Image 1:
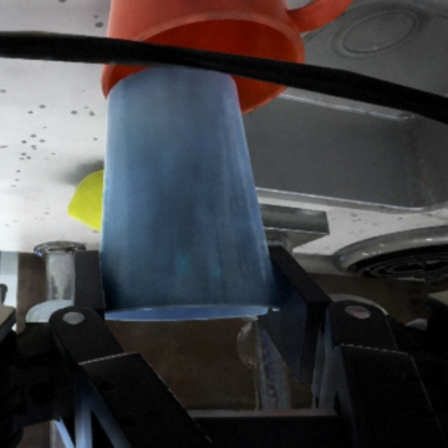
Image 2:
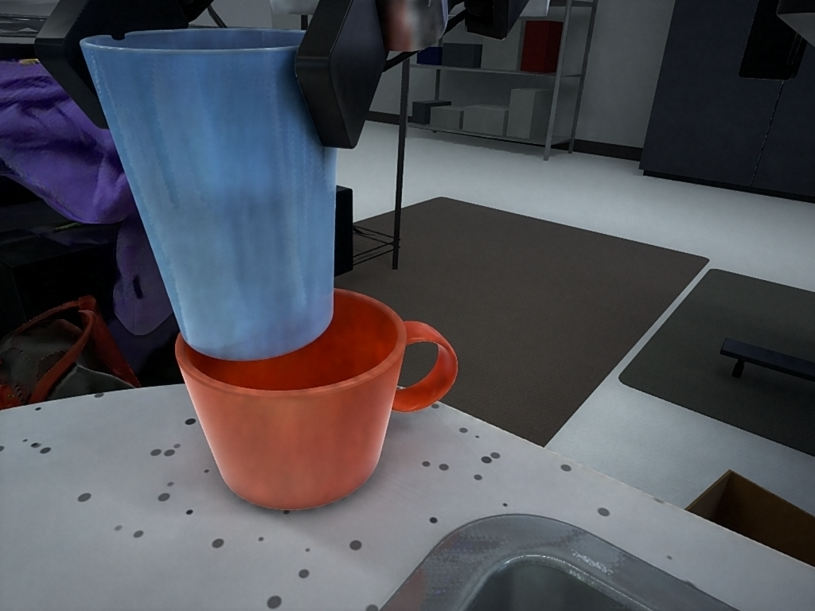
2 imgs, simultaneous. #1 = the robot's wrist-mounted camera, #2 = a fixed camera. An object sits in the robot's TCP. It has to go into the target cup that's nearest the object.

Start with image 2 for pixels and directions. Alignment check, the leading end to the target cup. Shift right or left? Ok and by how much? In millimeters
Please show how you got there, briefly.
Leading end at (259, 319), target cup at (295, 330)
Gap along the axis ≈ 2.9 mm
Pushed straight in, it lands at (260, 329)
Its miss has a component of 34.3 px left
Scale that way ≈ 3.94 px/mm
Offset = 34.3 / 3.94 = 8.7 mm
Answer: right, 8.7 mm
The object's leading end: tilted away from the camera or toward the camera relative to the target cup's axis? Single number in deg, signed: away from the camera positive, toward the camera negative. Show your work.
Leading end at (259, 319)
50 mm back along its center line: (229, 119)
If it were straight, that would be at (241, 116)
The difference has a component of 2.5 px toward the camera
At about 0.63 px/mm, that's 2.5 / 0.63 = 4.0 mm
Its rear end leans asin(4.0 / 50) = 5° that way, so its leading end points away from the camera
Answer: 5
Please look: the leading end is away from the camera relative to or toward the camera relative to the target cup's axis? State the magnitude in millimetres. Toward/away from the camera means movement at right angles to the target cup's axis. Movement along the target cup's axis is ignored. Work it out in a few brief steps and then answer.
Image 2: leading end at (259, 319), target cup at (295, 330)
Image 1: leading end at (170, 93), target cup at (199, 79)
Let g be the gap along the axis, d the offset away from image 2's camera, and s the offset to the right in image 2
s ≈ -8.7 mm
In image 2 it looks 3.4 mm out along the axis: 0.88 g + 0.47 d + 0.02 s = 3.4
In image 1 it looks 2.4 mm out along the axis: 0.85 g - 0.51 d - 0.13 s = 2.4
Solving: g = 2.9 mm, d = 2.3 mm
Answer: away, 2.3 mm
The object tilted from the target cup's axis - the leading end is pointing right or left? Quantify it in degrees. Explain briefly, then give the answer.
Leading end at (259, 319)
50 mm back along its center line: (229, 119)
If it were straight, that would be at (241, 116)
The difference has a component of 11.5 px left
At about 4.84 px/mm, that's 11.5 / 4.84 = 2.4 mm
Its rear end leans asin(2.4 / 50) = 3° that way, so its leading end points right
Answer: right, 3°
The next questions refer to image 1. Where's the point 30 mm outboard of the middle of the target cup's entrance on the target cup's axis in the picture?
(210, 172)
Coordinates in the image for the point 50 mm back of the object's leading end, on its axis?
(181, 257)
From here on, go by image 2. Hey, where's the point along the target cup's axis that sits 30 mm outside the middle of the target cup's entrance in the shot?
(288, 219)
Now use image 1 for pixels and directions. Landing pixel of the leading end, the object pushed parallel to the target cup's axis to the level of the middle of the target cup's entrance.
(169, 85)
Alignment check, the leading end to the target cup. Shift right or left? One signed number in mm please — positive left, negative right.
-9.0
